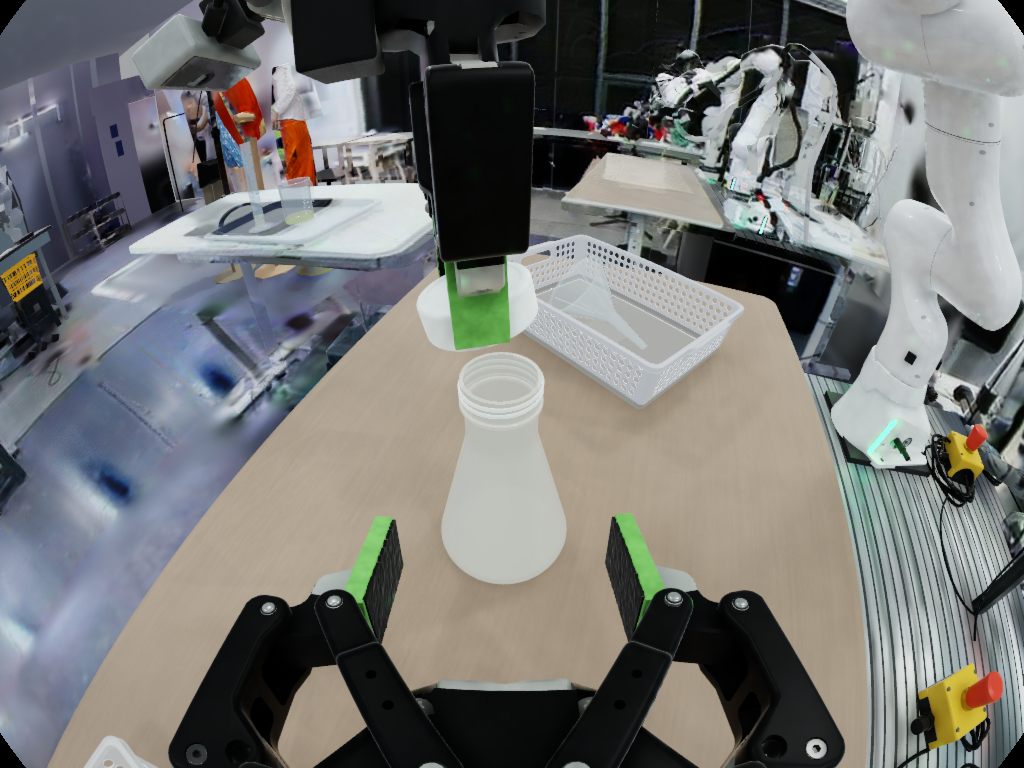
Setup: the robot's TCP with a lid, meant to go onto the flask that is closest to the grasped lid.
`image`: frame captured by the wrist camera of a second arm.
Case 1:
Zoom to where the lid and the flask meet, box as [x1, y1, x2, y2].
[360, 220, 580, 440]
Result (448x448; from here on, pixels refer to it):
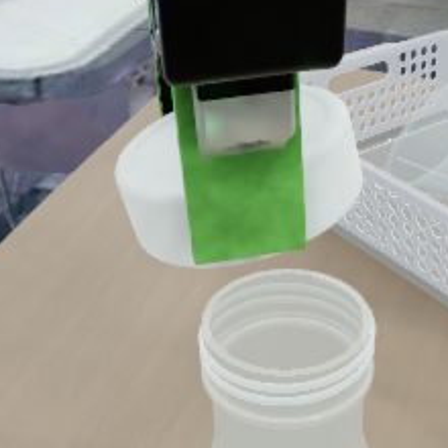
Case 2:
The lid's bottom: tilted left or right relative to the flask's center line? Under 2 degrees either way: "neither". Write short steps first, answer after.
Bottom at (248, 201)
10 mm back along its center line: (237, 165)
If it were straight, that would be at (247, 164)
The difference has a component of 9.5 px left
At about 4.39 px/mm, that's 9.5 / 4.39 = 2.2 mm
Its tail end leans asin(2.2 / 10) = 13° that way, so its bottom points right
Final answer: Right
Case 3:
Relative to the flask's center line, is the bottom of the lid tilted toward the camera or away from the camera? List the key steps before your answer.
Bottom at (248, 201)
10 mm back along its center line: (237, 165)
If it were straight, that would be at (247, 164)
The difference has a component of 0.7 px away from the camera
At about 2.08 px/mm, that's 0.7 / 2.08 = 0.3 mm
Its tail end leans asin(0.3 / 10) = 2° that way, so its bottom points toward the camera
Final answer: Toward
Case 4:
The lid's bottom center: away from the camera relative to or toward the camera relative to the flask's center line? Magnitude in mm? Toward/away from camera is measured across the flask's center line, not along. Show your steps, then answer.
Bottom at (248, 201), flask at (287, 317)
Gap along the axis ≈ 39.5 mm
Pushed straight on, it lands at (254, 332)
Its miss has a component of 13.6 px toward the camera
Scale that way ≈ 2.39 px/mm
Offset = 13.6 / 2.39 = 5.7 mm
Final answer: Toward, 5.7 mm
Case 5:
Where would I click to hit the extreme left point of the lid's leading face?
(138, 227)
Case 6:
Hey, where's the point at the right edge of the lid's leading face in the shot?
(362, 176)
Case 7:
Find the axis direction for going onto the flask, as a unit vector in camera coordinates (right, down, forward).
[0.00, 0.77, 0.64]
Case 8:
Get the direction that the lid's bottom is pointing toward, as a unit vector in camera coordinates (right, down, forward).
[0.22, 0.76, 0.61]
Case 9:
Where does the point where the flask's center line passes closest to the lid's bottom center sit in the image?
(285, 188)
